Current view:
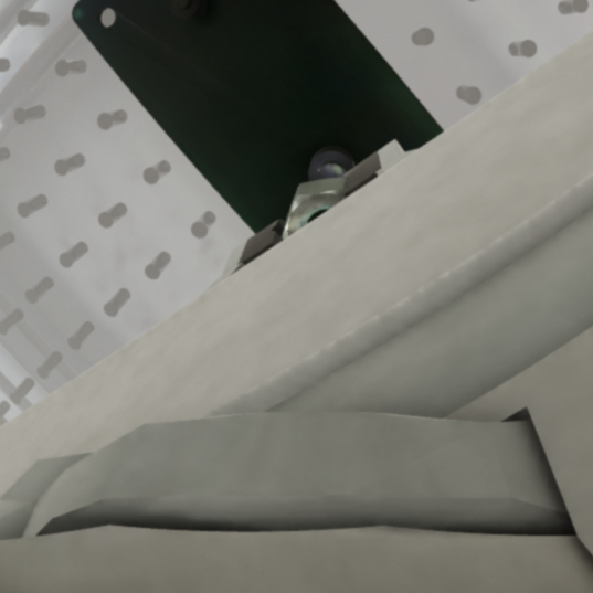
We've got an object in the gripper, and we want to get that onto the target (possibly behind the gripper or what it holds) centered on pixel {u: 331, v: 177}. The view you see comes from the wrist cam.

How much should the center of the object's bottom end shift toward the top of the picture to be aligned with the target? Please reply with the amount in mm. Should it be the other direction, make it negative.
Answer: 2
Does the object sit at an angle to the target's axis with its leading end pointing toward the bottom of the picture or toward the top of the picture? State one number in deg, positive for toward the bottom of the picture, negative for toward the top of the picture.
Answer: -5.0
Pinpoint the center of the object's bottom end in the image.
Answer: (328, 215)
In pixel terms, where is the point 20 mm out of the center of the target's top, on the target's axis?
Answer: (329, 193)
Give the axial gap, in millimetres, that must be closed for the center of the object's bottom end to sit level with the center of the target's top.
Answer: Can't tell exactly when looking along the axis: about 29 to 46 mm. A look from the side would settle it.
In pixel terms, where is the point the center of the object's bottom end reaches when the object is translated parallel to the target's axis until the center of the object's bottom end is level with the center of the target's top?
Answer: (331, 185)
